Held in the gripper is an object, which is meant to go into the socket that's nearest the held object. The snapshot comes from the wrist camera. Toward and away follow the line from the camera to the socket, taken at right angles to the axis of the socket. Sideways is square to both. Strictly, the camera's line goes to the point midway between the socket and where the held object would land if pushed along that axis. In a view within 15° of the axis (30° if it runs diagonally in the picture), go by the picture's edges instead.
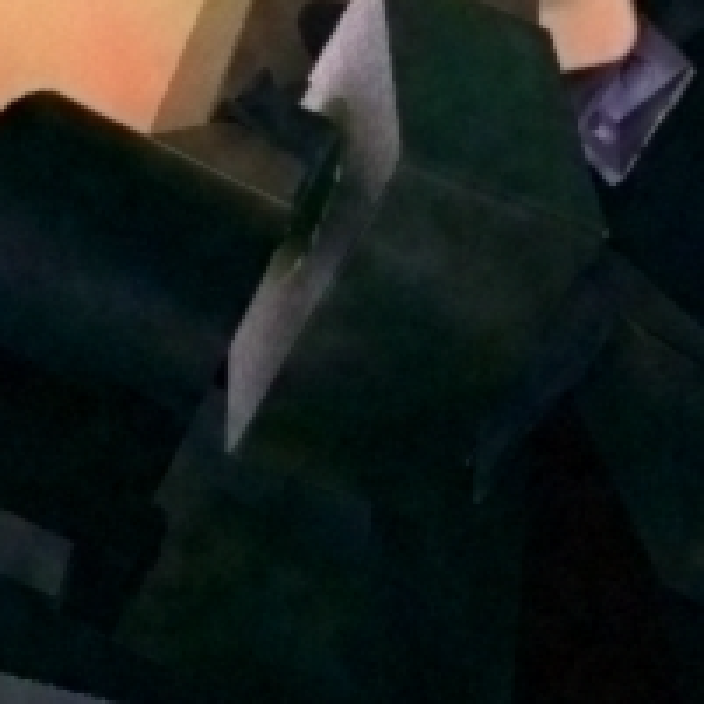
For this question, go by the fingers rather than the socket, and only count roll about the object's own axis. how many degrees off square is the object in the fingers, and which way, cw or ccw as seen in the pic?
10° ccw
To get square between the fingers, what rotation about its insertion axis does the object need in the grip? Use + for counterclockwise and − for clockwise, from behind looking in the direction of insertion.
-10°
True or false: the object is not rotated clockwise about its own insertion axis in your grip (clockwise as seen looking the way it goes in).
True
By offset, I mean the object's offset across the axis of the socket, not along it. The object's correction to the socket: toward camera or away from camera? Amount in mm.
Away from camera, 2.1 mm.
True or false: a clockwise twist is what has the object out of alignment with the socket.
False
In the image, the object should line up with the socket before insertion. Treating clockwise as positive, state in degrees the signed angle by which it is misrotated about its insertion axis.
-9°
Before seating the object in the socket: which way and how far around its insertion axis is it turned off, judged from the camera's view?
counterclockwise 9°
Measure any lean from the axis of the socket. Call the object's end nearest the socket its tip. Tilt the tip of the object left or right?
Left
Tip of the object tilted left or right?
Right
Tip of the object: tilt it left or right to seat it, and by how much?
Left by 9°
